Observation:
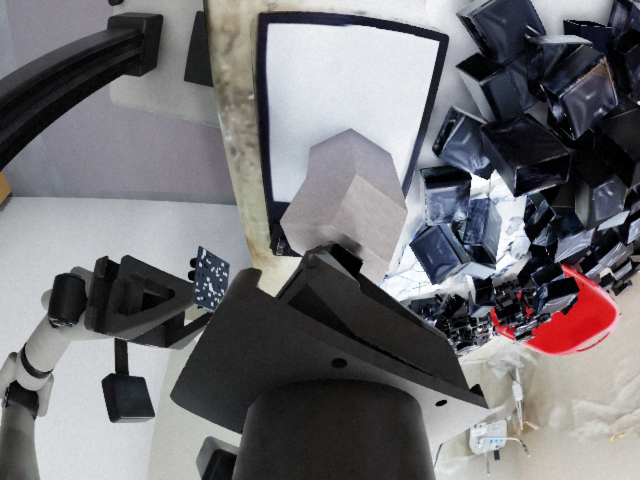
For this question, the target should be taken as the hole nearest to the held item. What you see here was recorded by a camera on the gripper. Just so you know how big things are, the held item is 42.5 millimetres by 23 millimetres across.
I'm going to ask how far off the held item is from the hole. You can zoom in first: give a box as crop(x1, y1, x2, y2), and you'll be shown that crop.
crop(290, 200, 410, 320)
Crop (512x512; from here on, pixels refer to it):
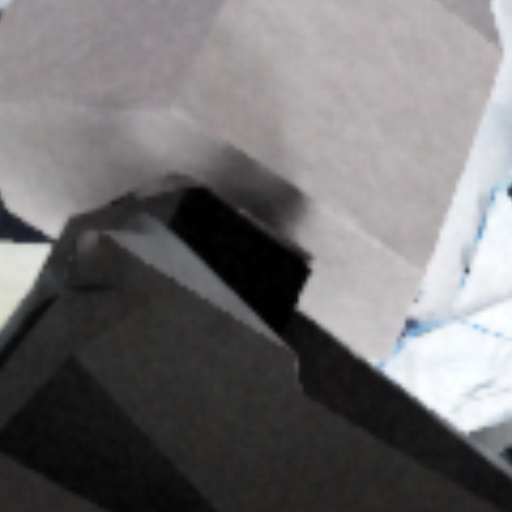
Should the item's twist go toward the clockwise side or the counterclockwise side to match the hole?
counterclockwise
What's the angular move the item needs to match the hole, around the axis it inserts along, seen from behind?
7 degrees counterclockwise
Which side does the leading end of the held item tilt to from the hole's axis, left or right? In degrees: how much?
right, 1°
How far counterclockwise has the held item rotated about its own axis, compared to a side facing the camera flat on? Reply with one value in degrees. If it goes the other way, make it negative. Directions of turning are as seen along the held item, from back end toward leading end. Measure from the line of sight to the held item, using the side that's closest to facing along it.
-25
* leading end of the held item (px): [183, 238]
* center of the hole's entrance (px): [184, 239]
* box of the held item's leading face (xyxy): [65, 177, 320, 284]
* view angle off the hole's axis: 71°
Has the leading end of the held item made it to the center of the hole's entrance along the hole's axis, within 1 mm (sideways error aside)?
yes
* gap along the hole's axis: 0.8 mm
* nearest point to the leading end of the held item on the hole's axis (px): [182, 243]
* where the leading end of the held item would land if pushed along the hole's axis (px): [185, 233]
